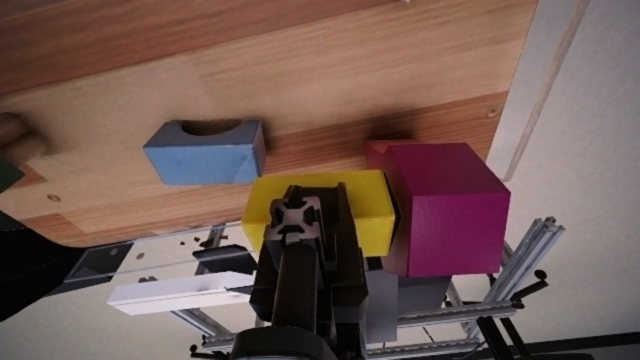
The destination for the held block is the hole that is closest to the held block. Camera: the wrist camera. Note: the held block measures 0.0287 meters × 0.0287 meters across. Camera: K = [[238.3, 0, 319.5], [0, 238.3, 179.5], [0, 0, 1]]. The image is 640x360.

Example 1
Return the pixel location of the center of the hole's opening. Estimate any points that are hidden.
(385,212)
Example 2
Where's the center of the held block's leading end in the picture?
(386,211)
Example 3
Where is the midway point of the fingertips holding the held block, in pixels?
(323,216)
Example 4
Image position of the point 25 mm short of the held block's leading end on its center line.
(331,214)
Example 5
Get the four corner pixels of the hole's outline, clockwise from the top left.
(383,169), (401,216), (387,255), (374,209)
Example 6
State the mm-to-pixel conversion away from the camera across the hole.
0.6
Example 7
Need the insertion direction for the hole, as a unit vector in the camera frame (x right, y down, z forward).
[1.00, -0.03, 0.03]
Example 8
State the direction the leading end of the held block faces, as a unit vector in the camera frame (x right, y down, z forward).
[1.00, -0.06, -0.08]
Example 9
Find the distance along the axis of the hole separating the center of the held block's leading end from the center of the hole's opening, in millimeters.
3.7 mm
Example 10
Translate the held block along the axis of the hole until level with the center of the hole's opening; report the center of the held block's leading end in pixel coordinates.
(394,211)
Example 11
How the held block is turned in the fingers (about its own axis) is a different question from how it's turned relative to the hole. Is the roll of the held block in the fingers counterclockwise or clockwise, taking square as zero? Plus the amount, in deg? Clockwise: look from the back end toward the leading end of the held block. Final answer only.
Clockwise, 2°
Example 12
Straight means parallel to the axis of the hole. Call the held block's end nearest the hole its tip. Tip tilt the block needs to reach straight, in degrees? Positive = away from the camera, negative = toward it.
+6°
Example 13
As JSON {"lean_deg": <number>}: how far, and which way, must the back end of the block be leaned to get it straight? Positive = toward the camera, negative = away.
{"lean_deg": 6}
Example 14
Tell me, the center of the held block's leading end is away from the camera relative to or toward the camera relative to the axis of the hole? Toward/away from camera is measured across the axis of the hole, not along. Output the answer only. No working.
Toward
